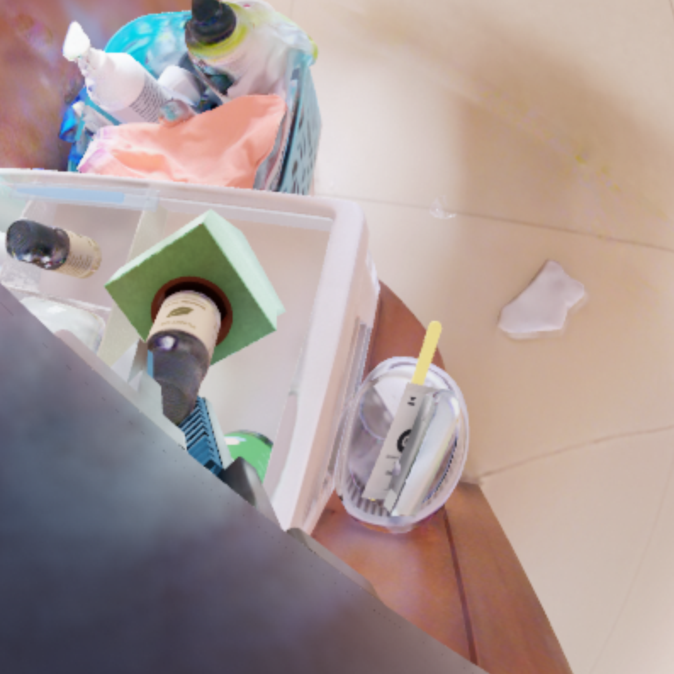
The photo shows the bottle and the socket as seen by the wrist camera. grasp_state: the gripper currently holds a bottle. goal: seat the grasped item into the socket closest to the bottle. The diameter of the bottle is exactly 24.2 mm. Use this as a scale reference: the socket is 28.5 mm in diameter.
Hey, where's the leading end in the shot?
(190, 317)

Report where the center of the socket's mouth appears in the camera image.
(191, 315)

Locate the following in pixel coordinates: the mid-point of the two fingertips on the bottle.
(158, 390)

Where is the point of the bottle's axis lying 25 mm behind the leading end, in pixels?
(178, 349)

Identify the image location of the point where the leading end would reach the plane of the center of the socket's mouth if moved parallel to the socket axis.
(191, 314)

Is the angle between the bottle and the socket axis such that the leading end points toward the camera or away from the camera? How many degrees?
4° toward

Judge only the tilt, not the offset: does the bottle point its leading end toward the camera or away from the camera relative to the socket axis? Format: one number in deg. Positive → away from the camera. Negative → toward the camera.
-4
